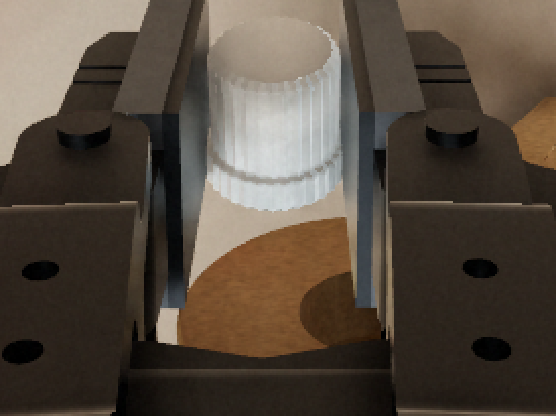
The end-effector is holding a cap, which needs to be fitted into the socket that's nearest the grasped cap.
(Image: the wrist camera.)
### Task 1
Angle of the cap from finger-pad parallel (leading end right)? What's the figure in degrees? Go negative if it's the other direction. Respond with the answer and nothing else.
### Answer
0
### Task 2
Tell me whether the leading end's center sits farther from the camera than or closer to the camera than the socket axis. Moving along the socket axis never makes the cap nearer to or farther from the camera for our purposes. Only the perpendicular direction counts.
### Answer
Closer
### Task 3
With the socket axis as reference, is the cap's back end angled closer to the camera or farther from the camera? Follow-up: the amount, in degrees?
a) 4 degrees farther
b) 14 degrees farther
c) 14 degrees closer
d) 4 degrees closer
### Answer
c
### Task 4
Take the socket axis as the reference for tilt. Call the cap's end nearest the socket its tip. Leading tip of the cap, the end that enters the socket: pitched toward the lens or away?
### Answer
Away
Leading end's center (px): x=275, y=166
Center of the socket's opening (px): x=381, y=311
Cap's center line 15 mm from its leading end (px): x=275, y=69
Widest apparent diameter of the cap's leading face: 143 px
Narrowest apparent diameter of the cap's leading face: 92 px
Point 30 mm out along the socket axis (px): x=383, y=102
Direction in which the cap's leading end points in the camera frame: [-0.01, 0.88, 0.48]
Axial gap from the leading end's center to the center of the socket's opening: 22.6 mm
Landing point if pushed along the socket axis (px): x=277, y=324
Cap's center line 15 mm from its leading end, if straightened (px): x=274, y=55
